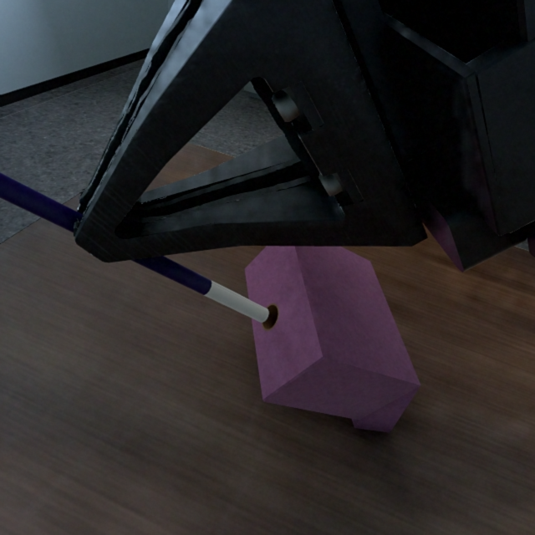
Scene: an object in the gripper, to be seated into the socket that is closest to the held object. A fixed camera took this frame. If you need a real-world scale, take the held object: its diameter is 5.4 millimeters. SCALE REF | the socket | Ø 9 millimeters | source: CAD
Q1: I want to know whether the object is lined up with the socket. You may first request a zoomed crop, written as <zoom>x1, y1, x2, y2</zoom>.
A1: <zoom>180, 260, 300, 380</zoom>
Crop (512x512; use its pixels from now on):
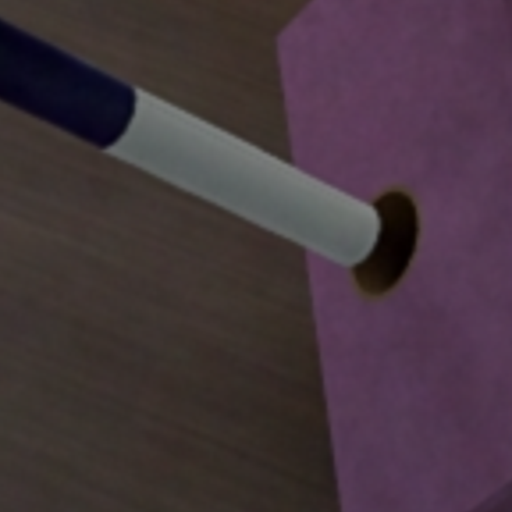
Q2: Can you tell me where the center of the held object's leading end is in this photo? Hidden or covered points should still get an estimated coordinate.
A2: (355, 235)
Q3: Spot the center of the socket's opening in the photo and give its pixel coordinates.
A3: (384, 242)
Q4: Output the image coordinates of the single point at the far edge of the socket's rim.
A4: (356, 233)
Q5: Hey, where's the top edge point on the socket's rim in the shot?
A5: (401, 191)
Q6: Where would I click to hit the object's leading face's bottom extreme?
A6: (343, 265)
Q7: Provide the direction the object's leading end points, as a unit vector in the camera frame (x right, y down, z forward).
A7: [0.70, 0.41, 0.59]
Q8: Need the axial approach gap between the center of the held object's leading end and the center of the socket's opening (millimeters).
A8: 2.9
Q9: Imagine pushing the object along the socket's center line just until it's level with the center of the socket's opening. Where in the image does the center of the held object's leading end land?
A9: (382, 244)
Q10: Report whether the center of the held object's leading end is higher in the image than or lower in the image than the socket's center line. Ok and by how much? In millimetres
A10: 0.2 mm lower
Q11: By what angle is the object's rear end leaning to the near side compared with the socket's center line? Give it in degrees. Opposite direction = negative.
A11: +5
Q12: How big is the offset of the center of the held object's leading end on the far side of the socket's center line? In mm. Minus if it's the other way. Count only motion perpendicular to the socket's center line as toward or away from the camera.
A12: +0.2
